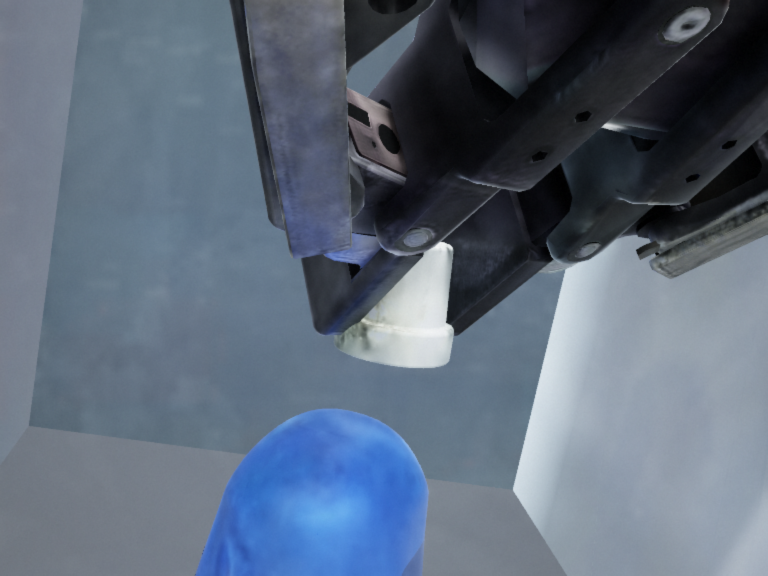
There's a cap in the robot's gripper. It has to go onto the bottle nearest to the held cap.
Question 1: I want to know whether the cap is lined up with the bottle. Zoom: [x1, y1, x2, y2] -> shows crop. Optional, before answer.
[260, 240, 490, 470]
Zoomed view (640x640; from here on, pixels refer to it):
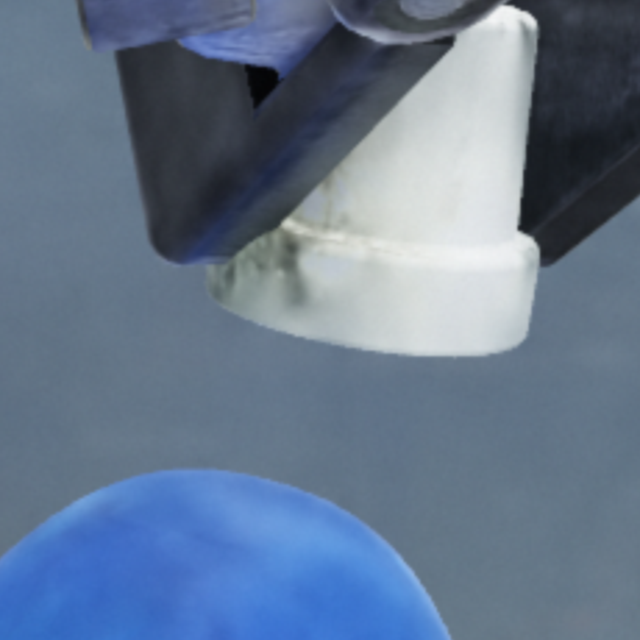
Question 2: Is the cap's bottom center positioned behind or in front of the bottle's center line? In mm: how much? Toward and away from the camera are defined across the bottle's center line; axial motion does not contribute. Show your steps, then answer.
Bottom at (365, 311), bottle at (229, 495)
Gap along the axis ≈ 13.7 mm
Pushed straight on, it lands at (332, 476)
Its miss has a component of 38.4 px away from the viewer
Scale that way ≈ 4.26 px/mm
Offset = 38.4 / 4.26 = 9.0 mm
So: behind, 9.0 mm
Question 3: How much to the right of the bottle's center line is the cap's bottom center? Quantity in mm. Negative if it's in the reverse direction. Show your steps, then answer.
Bottom at (365, 311), bottle at (229, 495)
Gap along the axis ≈ 13.7 mm
Pushed straight on, it lands at (332, 476)
Its miss has a component of 97.4 px to the right
Scale that way ≈ 12.93 px/mm
Offset = 97.4 / 12.93 = 7.5 mm
So: 7.5
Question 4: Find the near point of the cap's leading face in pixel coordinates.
(360, 350)
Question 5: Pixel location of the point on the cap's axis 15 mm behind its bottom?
(394, 124)
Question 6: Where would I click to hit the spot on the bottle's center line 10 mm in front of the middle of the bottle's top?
(253, 369)
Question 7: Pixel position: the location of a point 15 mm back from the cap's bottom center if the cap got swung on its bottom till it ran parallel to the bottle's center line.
(401, 126)
